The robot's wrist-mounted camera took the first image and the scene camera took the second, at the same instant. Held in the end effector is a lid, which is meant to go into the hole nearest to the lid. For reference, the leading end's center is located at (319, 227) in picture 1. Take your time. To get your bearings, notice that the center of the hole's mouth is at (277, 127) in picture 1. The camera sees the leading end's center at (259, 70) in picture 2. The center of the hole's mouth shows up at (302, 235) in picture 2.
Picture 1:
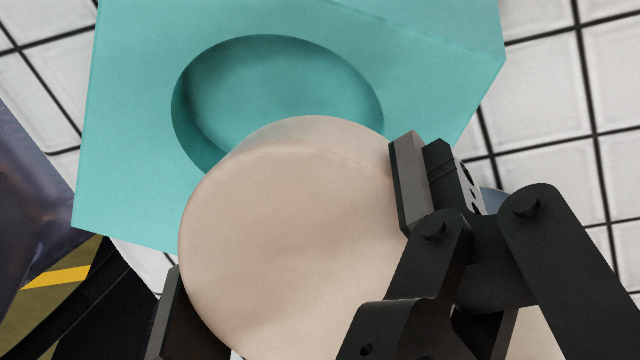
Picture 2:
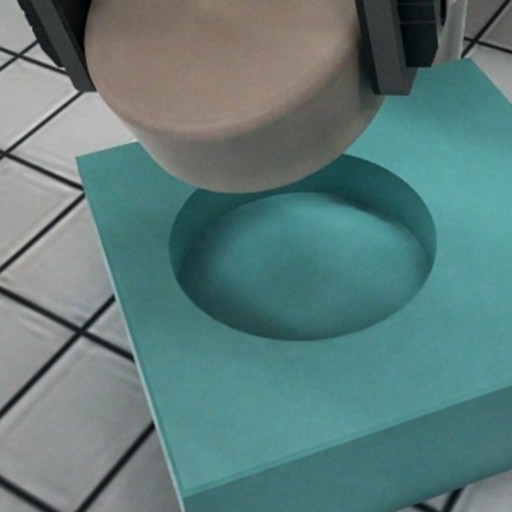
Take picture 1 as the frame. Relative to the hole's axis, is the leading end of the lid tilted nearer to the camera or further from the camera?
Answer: further

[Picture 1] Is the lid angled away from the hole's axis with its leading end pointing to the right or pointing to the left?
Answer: right

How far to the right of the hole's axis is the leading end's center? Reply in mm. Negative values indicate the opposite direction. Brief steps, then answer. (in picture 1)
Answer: Leading end at (319, 227), hole at (277, 127)
Gap along the axis ≈ 39.2 mm
Pushed straight in, it lands at (331, 137)
Its miss has a component of 55.5 px to the right
Scale that way ≈ 3.19 px/mm
Offset = 55.5 / 3.19 = 17.4 mm
So: 17.4

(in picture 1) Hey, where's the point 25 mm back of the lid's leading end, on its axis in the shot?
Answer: (299, 266)

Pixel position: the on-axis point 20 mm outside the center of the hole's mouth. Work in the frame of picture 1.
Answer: (267, 169)

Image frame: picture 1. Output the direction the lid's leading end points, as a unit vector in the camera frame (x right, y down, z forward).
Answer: [0.19, -0.32, 0.93]

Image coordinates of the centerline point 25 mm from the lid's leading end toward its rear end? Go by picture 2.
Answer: (221, 2)

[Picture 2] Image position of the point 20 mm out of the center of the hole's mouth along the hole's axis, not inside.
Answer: (299, 175)

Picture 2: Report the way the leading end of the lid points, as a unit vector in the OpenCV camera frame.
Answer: [0.28, 0.37, 0.88]

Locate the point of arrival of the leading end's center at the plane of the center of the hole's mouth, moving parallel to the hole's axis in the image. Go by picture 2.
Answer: (269, 196)
